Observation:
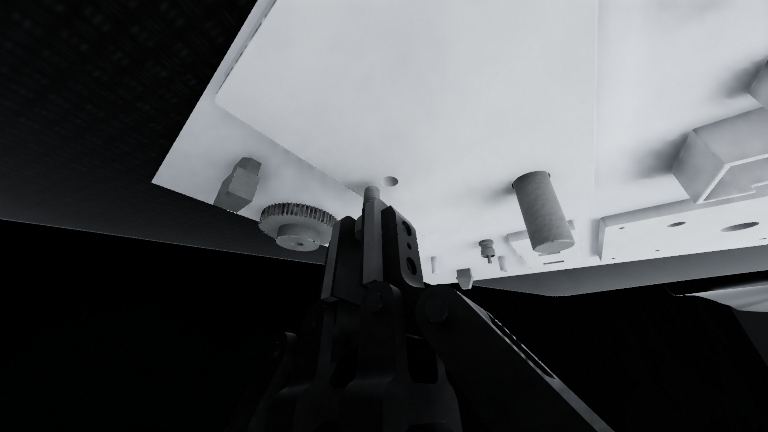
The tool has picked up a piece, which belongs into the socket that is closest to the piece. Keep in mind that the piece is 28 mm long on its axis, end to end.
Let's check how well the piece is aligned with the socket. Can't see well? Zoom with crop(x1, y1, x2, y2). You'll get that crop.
crop(330, 150, 430, 250)
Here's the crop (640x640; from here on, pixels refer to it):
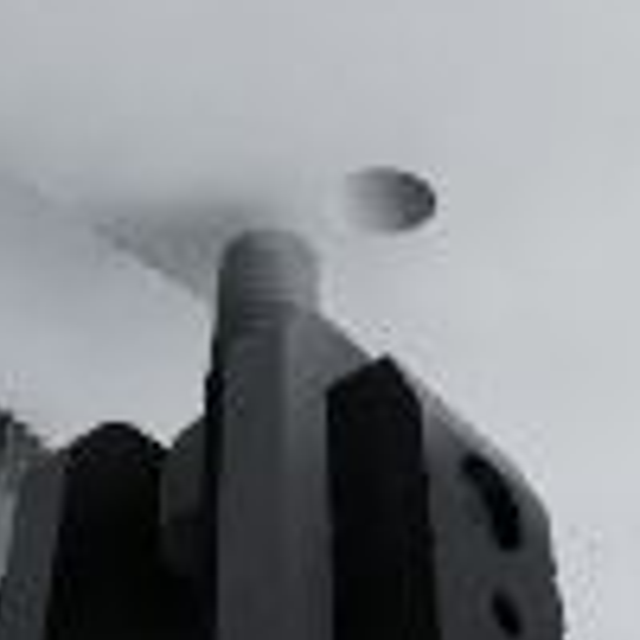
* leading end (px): (270,264)
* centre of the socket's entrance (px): (380,204)
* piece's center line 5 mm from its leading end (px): (266,309)
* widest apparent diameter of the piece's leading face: 99 px
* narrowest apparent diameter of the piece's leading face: 70 px
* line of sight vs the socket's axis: 53 deg
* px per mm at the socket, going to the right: 12.3
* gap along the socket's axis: 5 mm
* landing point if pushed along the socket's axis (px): (273,209)
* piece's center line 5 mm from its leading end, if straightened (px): (267,317)
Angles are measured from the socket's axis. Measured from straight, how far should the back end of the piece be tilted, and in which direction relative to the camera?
11°, away from the camera
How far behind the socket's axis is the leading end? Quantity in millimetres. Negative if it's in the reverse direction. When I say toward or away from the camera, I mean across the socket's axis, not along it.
1
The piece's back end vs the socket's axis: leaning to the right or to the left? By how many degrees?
left, 1 deg
